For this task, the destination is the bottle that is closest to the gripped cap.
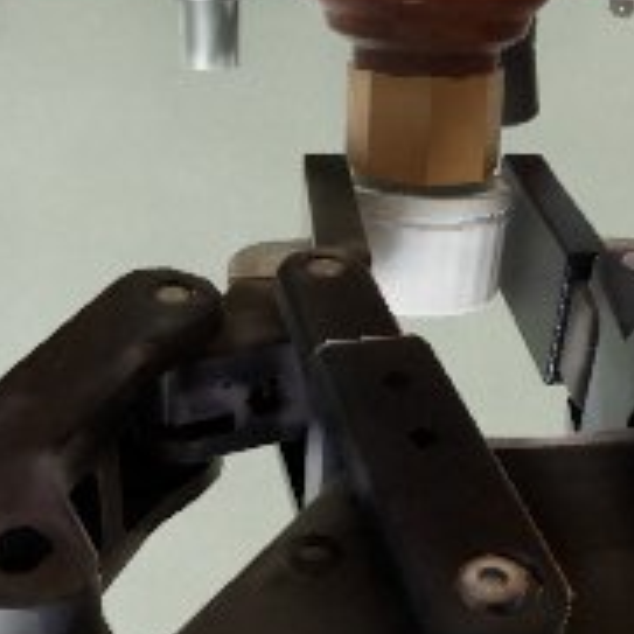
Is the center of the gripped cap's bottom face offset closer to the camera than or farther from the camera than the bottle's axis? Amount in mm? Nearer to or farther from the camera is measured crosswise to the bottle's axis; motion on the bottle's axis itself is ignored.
Can't tell exactly from this view: probably between 2.0 mm closer and 8.0 mm farther. I'd look again from closer, or from another side.
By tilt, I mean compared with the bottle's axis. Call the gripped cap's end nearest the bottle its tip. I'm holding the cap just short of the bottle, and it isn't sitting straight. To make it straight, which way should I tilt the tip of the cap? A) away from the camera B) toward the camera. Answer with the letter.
B
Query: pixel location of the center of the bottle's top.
(421, 165)
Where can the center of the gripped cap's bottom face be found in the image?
(421, 178)
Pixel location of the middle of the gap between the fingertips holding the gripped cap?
(416, 207)
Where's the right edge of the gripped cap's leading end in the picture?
(512, 183)
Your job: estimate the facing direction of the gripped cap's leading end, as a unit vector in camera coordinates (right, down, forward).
[0.01, -0.98, -0.20]
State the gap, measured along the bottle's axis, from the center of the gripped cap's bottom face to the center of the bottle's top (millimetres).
3.1 mm
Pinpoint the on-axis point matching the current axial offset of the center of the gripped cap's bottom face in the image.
(421, 184)
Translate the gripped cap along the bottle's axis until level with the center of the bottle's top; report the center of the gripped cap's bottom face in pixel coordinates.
(422, 160)
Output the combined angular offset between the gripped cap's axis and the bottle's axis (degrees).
4 degrees
